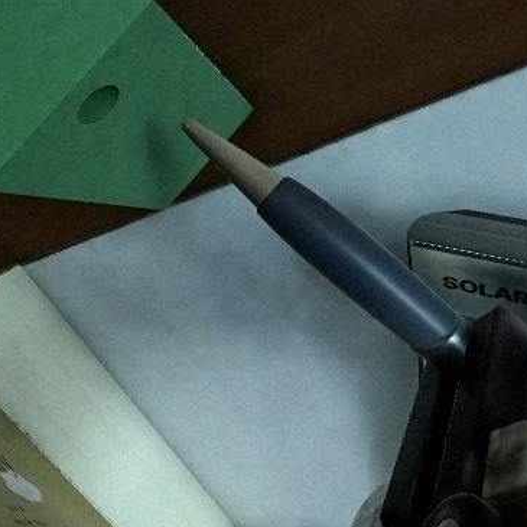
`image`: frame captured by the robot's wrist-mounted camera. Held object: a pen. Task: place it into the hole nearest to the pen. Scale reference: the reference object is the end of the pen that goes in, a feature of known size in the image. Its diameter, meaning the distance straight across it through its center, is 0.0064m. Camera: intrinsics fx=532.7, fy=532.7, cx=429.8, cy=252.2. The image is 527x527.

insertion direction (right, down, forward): [-0.76, -0.65, -0.11]

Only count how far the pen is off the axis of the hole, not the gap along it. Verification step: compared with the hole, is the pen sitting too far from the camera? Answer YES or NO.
YES

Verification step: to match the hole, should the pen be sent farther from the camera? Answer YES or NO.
NO

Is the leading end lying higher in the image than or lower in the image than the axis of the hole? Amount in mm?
6.0 mm higher

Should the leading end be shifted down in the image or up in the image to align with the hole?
down
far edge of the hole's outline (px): (109, 112)
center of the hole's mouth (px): (98, 105)

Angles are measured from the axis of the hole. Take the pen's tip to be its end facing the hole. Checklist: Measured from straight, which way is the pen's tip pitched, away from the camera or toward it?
The tip is pitched 10° toward the camera.

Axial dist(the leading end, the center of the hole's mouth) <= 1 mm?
no
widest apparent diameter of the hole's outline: 52 px
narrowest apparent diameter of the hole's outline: 26 px
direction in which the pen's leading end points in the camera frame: [-0.71, -0.64, -0.29]
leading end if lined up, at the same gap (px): (148, 145)
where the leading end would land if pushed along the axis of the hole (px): (136, 82)
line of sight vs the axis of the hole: 64°
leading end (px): (182, 121)
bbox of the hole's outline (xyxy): [76, 84, 119, 124]
